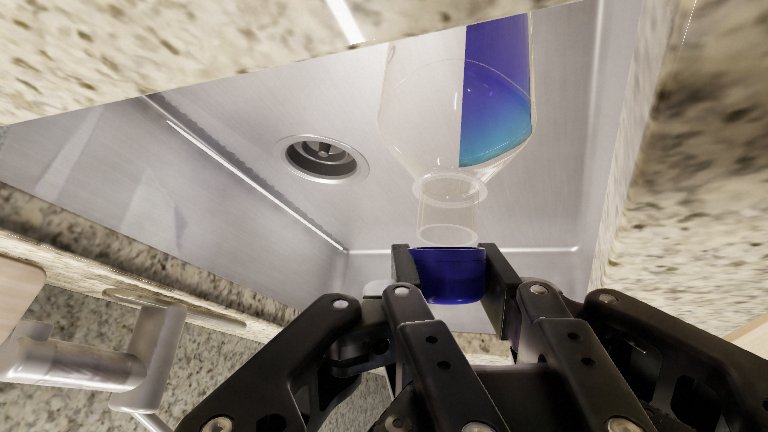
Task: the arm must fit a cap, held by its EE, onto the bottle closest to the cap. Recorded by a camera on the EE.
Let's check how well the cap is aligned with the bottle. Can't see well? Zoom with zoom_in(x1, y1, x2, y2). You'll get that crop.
zoom_in(390, 150, 560, 320)
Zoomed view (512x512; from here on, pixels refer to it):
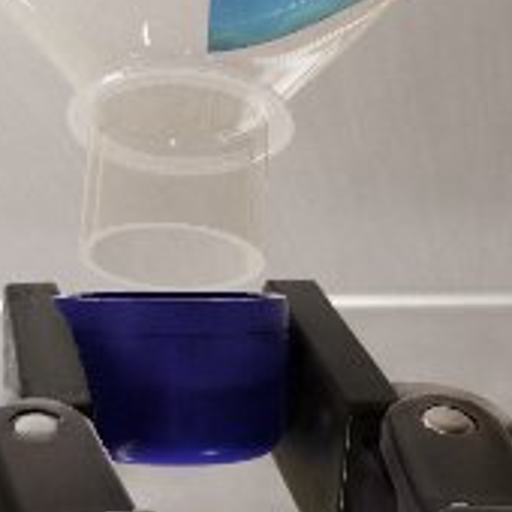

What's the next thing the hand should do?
Tilt the cap's back end 4° to the left and 22° toward the viewer, pivoting on its leading end. Move the cap 7 mm away from the viewer. Then push it straight on.

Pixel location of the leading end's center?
[168, 295]

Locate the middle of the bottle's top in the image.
[169, 259]

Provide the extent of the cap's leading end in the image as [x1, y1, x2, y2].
[51, 291, 287, 300]

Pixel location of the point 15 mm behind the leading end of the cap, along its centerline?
[169, 412]

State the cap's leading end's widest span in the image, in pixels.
235 px

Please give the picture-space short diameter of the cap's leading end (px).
10 px

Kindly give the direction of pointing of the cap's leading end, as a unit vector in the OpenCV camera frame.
[-0.01, -1.00, 0.04]

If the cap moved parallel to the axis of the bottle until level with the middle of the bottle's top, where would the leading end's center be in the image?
[171, 239]

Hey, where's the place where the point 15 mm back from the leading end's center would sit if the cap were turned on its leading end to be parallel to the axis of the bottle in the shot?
[160, 408]
